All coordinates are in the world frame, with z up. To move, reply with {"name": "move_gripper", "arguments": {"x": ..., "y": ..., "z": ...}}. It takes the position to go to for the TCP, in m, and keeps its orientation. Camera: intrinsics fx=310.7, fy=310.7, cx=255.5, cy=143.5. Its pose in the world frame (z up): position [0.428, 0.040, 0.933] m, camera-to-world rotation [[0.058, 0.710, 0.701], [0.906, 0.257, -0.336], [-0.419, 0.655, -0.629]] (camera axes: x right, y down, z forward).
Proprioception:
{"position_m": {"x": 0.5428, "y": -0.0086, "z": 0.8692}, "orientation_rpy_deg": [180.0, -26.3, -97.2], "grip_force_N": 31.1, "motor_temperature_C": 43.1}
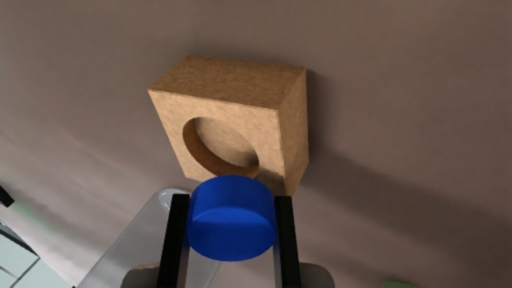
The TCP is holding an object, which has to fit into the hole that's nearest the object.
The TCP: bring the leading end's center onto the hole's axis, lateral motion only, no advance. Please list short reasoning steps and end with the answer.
Now at {"x": 0.5428, "y": -0.0086, "z": 0.8692}
Move by {"x": -0.0191, "y": -0.0102, "z": 0.0000}
x: 0.5428 - 0.0191 = 0.5237
y: -0.0086 - 0.0102 = -0.0188
z: 0.8692 + 0.0000 = 0.8692
Answer: {"name": "move_gripper", "arguments": {"x": 0.5237, "y": -0.0188, "z": 0.8692}}
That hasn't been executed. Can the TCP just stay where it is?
{"name": "move_gripper", "arguments": {"x": 0.5428, "y": -0.0086, "z": 0.8692}}
